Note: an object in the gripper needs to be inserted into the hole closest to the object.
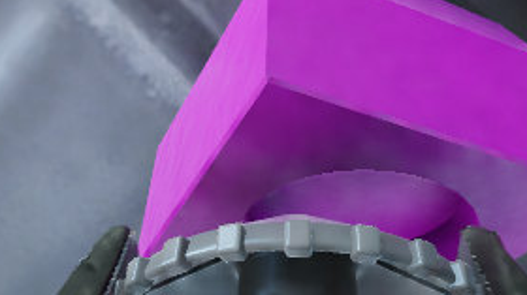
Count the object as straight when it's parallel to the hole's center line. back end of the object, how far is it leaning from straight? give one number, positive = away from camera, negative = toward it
+2°
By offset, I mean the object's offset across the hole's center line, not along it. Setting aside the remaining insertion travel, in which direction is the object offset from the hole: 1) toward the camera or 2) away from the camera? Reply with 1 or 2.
1
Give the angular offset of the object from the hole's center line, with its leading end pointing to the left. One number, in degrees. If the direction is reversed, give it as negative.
0
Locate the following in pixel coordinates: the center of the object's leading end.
(296, 230)
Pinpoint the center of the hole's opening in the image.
(357, 238)
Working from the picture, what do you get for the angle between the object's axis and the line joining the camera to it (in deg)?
64°
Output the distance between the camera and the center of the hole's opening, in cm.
12.2 cm
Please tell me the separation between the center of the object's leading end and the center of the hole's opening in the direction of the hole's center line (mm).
6.2 mm
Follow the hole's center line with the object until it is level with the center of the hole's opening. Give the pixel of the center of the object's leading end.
(295, 195)
